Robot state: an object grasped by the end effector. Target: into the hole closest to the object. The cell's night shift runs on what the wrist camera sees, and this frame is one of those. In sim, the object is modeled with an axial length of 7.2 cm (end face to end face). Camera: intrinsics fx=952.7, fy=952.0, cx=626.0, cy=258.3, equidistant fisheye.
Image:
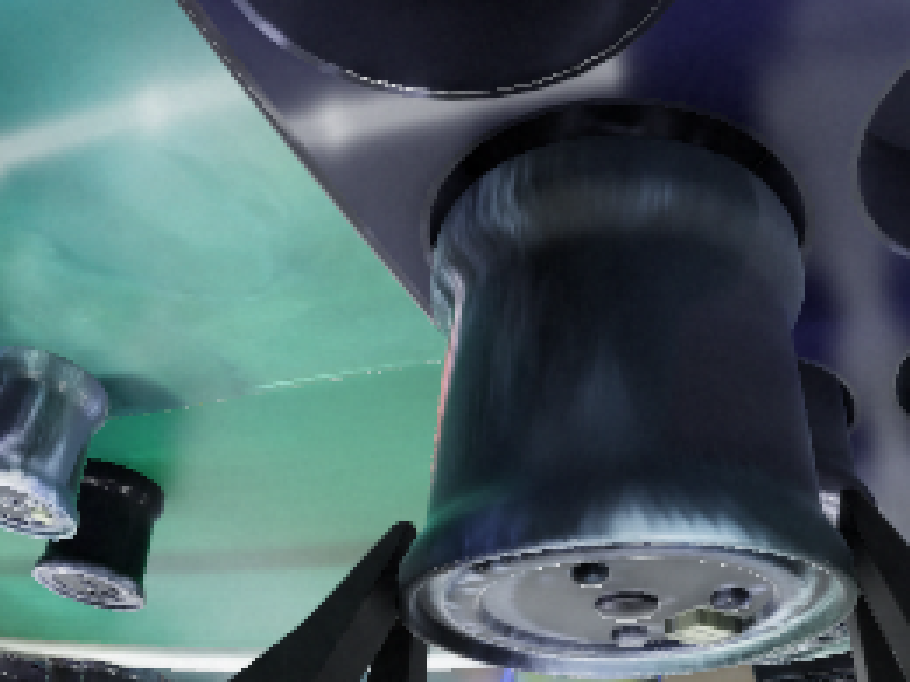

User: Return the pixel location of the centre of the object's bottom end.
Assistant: (617, 263)
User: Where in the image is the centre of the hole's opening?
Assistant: (618, 243)
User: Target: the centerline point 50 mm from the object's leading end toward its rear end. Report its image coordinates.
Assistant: (624, 497)
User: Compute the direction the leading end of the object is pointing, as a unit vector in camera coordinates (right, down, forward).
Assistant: [-0.03, -0.77, 0.63]
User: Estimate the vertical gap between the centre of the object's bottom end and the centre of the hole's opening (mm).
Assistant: 2 mm
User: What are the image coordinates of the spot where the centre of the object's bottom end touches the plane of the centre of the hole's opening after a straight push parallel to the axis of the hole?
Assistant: (617, 253)
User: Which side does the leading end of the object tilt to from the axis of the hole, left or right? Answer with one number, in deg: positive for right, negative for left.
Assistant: -1
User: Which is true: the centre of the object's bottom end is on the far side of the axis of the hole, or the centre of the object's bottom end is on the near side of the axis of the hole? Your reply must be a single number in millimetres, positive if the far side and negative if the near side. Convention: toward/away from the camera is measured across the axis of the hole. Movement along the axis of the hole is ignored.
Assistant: 3
